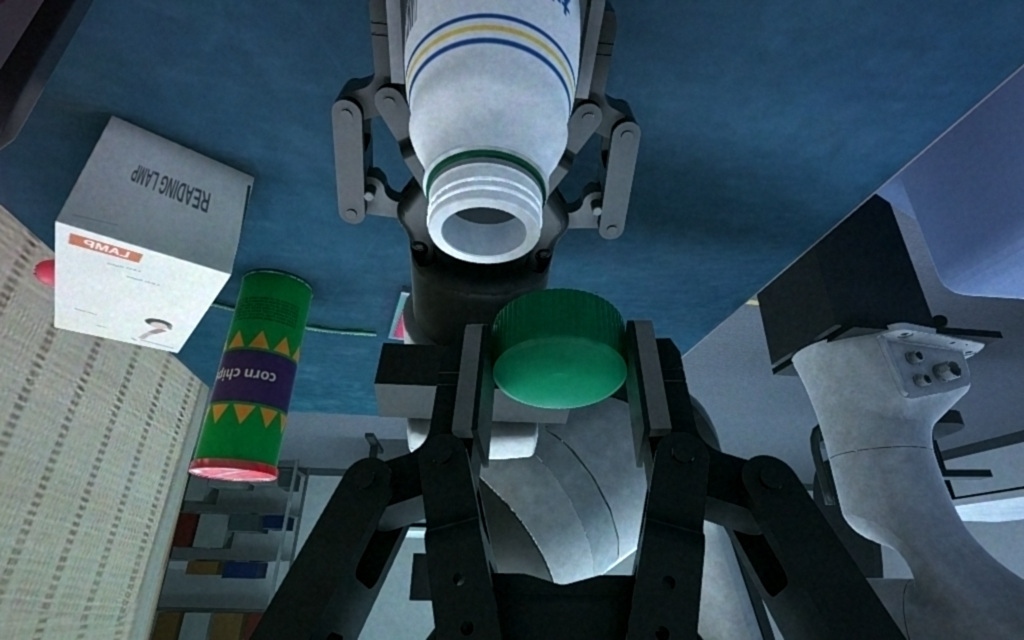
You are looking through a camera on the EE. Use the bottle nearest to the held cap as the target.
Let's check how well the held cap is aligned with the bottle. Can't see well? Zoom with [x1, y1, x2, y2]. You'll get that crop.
[350, 150, 760, 560]
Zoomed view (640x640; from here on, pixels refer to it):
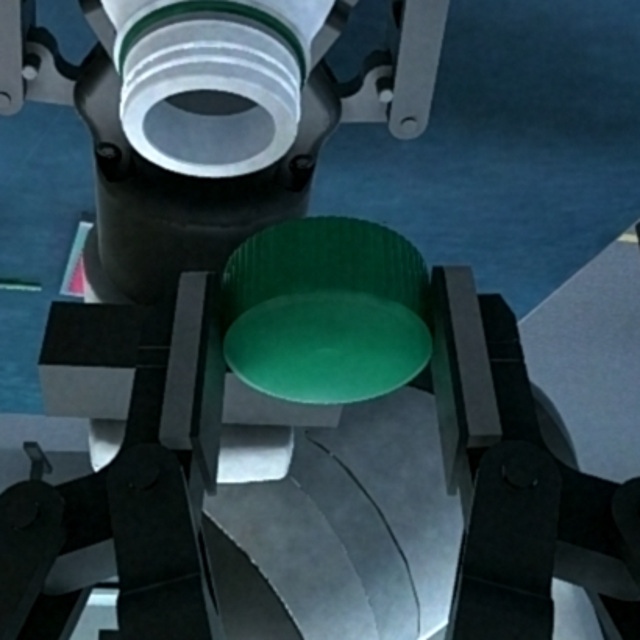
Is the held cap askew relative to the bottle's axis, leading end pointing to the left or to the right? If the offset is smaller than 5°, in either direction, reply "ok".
ok
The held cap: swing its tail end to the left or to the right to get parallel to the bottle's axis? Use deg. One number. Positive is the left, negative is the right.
-1
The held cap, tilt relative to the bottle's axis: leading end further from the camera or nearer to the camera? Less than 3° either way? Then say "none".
Further
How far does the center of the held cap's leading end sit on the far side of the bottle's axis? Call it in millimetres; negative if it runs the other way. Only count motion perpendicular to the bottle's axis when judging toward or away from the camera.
20.5
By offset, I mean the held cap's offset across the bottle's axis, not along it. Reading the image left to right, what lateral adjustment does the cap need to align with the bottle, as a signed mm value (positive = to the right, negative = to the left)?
-23.3 mm
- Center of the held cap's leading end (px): (324, 284)
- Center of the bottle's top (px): (209, 131)
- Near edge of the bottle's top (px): (204, 74)
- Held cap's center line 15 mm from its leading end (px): (326, 345)
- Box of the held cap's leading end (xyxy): [223, 215, 428, 341]
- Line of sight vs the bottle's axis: 55°
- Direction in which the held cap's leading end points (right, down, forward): [0.03, -0.78, 0.63]
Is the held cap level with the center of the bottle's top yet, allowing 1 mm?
No
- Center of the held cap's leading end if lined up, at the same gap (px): (205, 236)
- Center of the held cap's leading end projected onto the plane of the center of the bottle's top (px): (322, 186)
